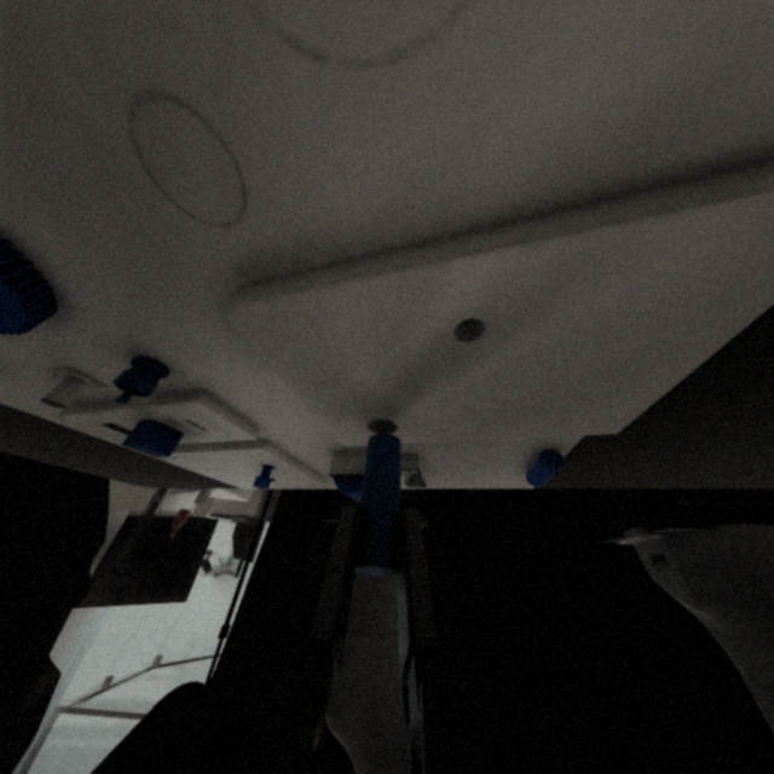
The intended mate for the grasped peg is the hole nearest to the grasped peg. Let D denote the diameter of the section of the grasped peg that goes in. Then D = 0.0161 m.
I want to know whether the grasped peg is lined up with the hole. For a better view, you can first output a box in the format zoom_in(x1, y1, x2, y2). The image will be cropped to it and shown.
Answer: zoom_in(240, 380, 490, 630)
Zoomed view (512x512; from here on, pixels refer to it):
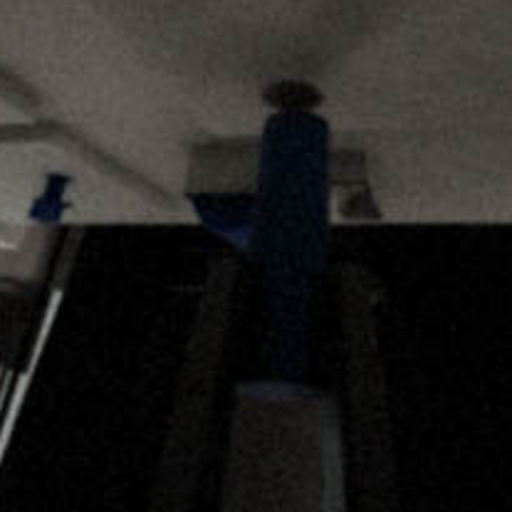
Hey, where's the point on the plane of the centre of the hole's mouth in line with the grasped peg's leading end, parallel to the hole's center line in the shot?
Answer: (299, 82)
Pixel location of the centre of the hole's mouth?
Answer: (291, 97)
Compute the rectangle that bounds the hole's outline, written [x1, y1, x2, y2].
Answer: [260, 82, 323, 111]
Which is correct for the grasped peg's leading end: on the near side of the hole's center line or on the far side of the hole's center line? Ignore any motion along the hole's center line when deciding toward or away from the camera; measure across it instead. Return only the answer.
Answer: near side
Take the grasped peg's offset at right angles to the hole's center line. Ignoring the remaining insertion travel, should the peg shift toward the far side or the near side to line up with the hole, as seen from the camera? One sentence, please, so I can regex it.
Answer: It should shift toward the far side.
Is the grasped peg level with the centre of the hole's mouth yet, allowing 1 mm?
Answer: no
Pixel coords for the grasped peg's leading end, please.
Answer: (296, 127)
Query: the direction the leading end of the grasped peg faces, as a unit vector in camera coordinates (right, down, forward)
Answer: [0.04, -0.67, 0.74]
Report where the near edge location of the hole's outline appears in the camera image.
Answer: (292, 82)
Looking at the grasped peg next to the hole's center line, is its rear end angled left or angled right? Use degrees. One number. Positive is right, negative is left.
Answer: 0.1
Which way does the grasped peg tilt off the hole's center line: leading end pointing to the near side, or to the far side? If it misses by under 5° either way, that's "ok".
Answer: far side
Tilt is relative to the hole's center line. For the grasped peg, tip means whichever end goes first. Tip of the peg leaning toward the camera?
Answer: No
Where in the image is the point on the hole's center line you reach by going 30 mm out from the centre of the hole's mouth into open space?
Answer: (283, 215)
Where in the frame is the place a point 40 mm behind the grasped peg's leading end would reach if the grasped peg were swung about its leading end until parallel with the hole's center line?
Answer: (283, 328)
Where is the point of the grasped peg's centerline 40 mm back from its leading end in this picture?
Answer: (284, 320)
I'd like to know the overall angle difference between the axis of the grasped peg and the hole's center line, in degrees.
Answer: 11.0°
